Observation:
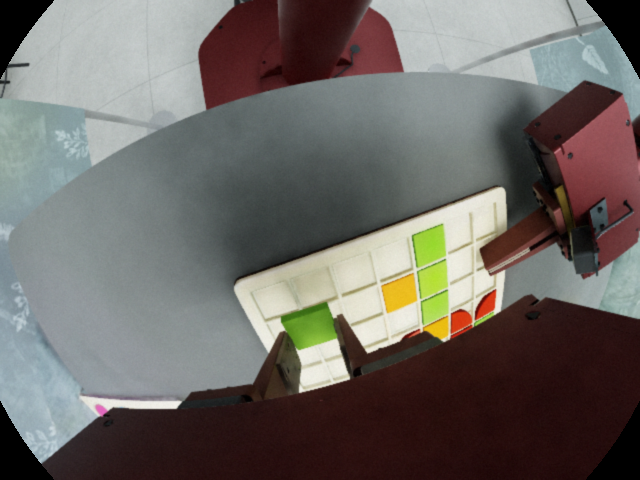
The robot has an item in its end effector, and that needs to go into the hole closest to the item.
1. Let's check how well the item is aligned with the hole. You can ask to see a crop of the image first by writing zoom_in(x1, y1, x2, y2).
zoom_in(220, 210, 350, 340)
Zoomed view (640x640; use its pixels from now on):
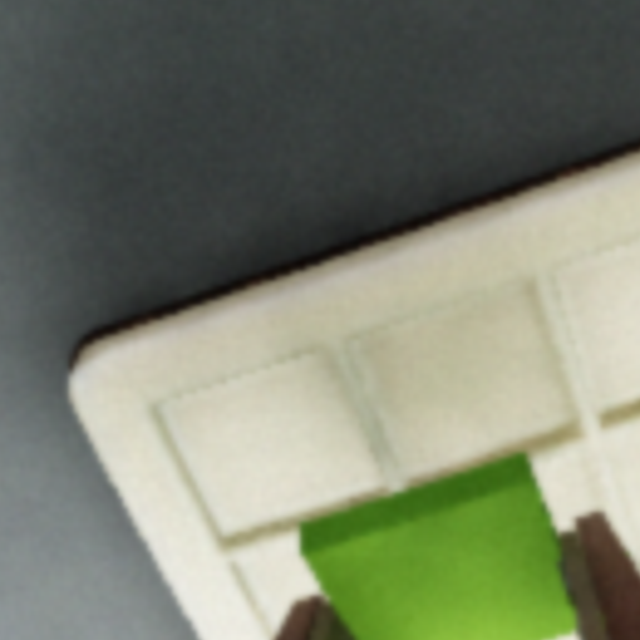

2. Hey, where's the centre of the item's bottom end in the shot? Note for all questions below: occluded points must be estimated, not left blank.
[448, 566]

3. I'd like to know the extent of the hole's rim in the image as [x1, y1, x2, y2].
[343, 275, 586, 494]

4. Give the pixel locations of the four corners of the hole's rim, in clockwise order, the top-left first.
[343, 338], [535, 275], [586, 436], [406, 494]

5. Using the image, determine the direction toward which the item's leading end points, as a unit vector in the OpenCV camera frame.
[-0.16, -0.42, 0.89]

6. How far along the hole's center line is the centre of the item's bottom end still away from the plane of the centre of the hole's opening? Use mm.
34.6 mm

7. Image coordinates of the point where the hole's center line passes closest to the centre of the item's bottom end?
[501, 537]

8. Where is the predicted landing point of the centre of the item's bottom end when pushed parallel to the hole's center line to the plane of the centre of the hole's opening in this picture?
[425, 415]

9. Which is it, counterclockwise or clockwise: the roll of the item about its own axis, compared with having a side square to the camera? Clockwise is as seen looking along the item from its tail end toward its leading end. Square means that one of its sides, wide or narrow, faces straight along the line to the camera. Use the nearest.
Counterclockwise

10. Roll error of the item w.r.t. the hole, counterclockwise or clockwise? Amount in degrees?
1° counterclockwise

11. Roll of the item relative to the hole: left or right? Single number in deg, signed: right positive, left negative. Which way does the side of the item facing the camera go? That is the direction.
-1

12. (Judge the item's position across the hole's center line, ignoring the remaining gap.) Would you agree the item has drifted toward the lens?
No

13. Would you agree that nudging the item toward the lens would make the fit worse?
No

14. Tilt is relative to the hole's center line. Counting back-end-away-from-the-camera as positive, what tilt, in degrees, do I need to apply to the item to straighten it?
-8 degrees
